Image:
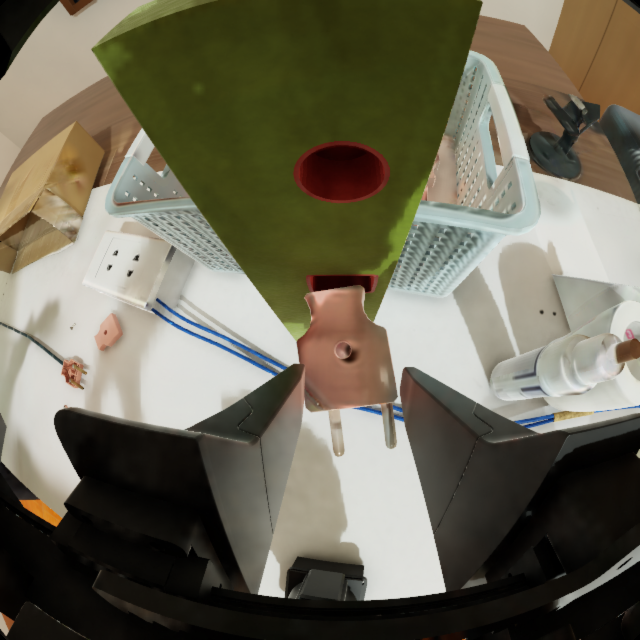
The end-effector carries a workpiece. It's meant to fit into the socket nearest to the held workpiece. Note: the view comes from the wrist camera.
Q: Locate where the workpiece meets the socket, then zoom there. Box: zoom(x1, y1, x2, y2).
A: zoom(160, 230, 450, 520)
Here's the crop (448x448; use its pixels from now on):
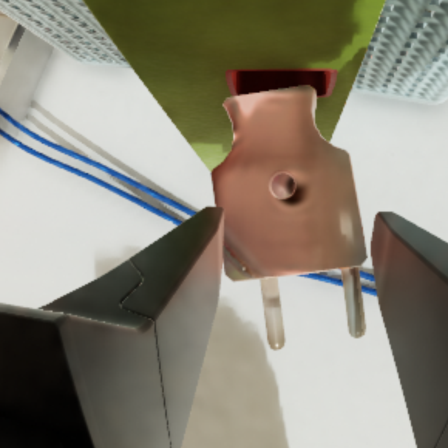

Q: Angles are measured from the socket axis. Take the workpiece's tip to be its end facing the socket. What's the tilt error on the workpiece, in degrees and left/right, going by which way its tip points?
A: 7° left

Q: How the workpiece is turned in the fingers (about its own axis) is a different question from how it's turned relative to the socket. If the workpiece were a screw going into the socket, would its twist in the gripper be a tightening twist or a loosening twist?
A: It would be a loosening twist of 8 degrees.

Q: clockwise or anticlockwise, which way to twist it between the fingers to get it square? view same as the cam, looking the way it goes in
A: clockwise

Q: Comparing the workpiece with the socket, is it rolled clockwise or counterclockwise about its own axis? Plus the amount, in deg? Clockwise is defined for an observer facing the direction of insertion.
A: counterclockwise, 6 deg

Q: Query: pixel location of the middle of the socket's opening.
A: (281,84)

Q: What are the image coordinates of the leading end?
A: (270,98)

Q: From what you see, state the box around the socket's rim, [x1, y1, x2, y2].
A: [229, 70, 332, 96]

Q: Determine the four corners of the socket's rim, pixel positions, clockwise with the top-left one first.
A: (229,71), (332,70), (326,95), (236,96)

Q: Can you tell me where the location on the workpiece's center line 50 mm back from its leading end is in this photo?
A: (296,307)

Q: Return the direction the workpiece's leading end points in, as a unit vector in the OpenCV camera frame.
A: [-0.11, -0.96, 0.26]

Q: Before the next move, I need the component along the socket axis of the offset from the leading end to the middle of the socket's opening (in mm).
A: 3.7 mm

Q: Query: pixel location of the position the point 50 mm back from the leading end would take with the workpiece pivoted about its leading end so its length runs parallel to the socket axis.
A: (270,308)

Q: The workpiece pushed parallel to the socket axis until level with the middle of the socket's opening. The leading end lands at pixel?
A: (270,84)
